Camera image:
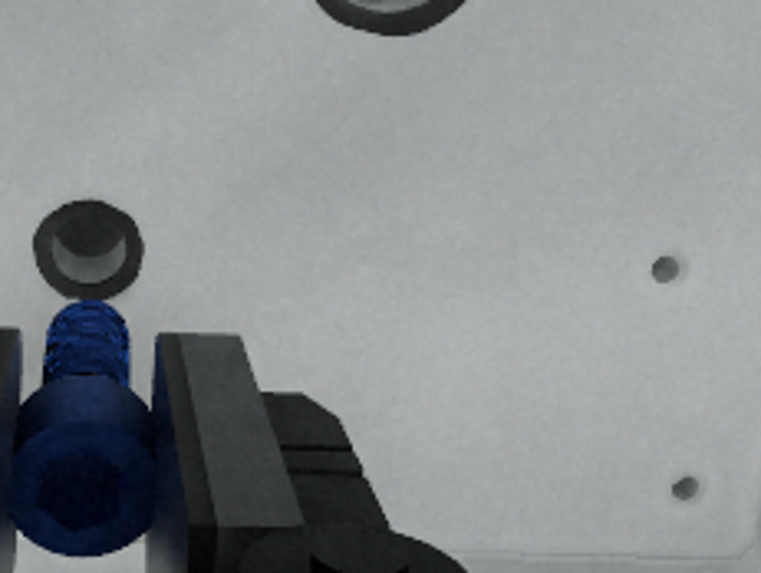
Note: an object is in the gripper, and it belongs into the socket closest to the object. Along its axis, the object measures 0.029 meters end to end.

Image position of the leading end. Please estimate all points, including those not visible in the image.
[88, 337]

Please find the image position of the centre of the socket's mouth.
[88, 250]

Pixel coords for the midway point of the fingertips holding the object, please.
[83, 475]

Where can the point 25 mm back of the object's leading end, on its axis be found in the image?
[84, 467]

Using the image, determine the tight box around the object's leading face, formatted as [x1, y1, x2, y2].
[47, 299, 129, 374]

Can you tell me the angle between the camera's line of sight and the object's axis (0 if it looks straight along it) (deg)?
25.1°

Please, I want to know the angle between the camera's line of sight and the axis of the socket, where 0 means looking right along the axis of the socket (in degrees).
19.6°

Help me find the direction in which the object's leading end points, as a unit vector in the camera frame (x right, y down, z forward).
[-0.02, -0.36, 0.93]

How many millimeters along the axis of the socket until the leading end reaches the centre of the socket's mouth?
26 mm

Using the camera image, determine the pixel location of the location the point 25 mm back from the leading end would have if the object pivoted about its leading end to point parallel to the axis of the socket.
[85, 459]

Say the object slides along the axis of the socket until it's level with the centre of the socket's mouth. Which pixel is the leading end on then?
[90, 249]

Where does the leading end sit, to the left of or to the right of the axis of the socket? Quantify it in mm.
0 mm

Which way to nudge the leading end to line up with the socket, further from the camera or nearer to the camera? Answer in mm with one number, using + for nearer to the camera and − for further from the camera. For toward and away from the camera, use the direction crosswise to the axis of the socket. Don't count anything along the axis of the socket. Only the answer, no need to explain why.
0

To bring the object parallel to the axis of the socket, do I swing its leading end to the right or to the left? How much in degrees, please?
left, 0.2°
